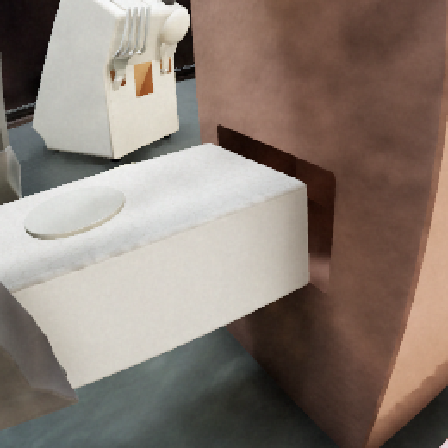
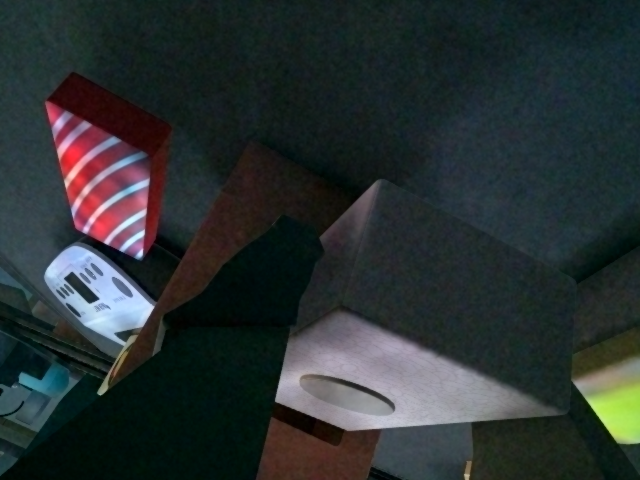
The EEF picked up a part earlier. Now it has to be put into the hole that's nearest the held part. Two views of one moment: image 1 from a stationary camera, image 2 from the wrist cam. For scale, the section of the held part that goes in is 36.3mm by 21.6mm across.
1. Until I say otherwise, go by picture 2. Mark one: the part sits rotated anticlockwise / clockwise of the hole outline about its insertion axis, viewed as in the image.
anticlockwise
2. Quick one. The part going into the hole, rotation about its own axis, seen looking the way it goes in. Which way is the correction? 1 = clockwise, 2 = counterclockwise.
1
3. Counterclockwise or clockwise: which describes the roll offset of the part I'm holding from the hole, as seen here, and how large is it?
Counterclockwise, 3°.
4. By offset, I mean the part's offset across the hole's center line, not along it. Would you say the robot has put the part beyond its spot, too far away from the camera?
Yes
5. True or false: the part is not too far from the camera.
False
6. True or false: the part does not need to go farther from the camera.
True
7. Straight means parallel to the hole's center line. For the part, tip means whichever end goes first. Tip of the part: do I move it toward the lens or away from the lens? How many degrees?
Away from the lens, 2°
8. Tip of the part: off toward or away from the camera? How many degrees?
Toward, 2°
